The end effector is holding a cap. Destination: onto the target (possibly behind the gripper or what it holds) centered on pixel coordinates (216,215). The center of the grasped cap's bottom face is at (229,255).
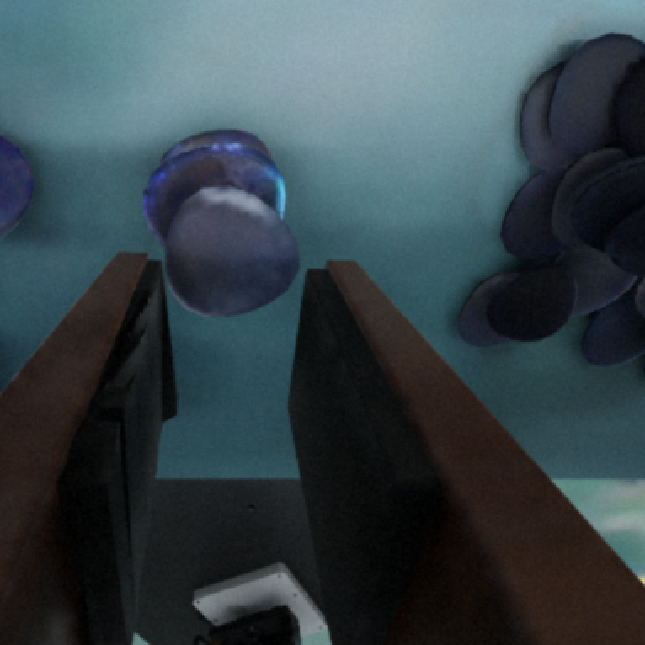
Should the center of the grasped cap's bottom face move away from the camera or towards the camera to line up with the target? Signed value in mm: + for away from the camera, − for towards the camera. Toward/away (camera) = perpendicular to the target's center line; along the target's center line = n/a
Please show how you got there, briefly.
Leading end at (229,255), target at (216,215)
Gap along the axis ≈ 8.2 mm
Pushed straight on, it lands at (228,237)
Its miss has a component of 22.0 px away from the camera
Scale that way ≈ 5.86 px/mm
Offset = 22.0 / 5.86 = 3.8 mm
Answer: -3.8
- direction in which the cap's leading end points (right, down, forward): [-0.02, -0.37, 0.93]
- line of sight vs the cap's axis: 17 deg
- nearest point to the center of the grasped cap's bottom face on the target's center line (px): (215,231)
